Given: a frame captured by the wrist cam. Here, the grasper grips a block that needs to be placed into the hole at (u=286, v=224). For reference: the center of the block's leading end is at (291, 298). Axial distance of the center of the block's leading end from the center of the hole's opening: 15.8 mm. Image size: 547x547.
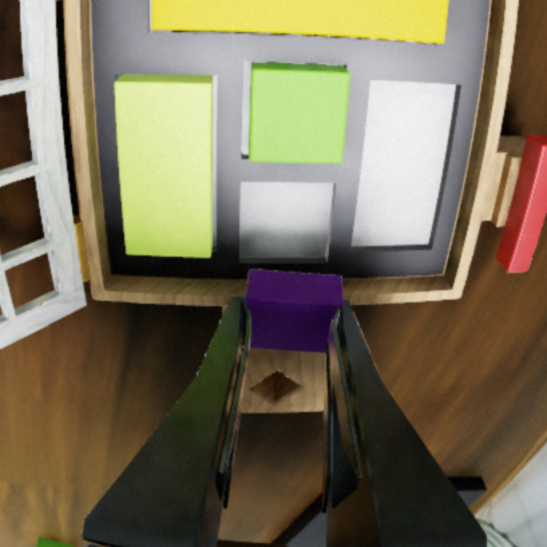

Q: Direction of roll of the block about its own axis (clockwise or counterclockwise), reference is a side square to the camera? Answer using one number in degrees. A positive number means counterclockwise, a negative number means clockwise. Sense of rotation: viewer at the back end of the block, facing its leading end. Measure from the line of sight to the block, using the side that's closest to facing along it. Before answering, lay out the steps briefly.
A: Across its leading end, its midline runs from (247, 295) to (334, 301)
Square to the camera, that would run from (247, 297) to (335, 299)
So it's rolled about 5° clockwise
Answer: -5

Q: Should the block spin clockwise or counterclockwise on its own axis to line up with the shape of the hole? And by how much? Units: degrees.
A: 1° counterclockwise

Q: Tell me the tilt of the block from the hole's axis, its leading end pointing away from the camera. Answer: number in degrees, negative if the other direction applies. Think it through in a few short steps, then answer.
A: If it were straight, the block would be seen about 38° from end-on
It's seen about 53° from end-on
Its back end leans 53 - 38 = 15° farther from the camera, so its leading end points closer to the camera
Answer: -15

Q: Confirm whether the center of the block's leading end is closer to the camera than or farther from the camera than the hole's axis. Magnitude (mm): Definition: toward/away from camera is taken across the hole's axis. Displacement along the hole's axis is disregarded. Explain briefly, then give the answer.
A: Leading end at (291, 298), hole at (286, 224)
Gap along the axis ≈ 15.8 mm
Pushed straight in, it lands at (286, 270)
Its miss has a component of 45.1 px farther from the camera
Scale that way ≈ 2.56 px/mm
Offset = 45.1 / 2.56 = 17.6 mm
Answer: 17.6 mm farther
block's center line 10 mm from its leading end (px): (290, 325)
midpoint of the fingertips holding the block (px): (291, 315)
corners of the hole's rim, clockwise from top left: (240, 181), (336, 182), (327, 263), (238, 263)
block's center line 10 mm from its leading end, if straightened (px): (294, 319)
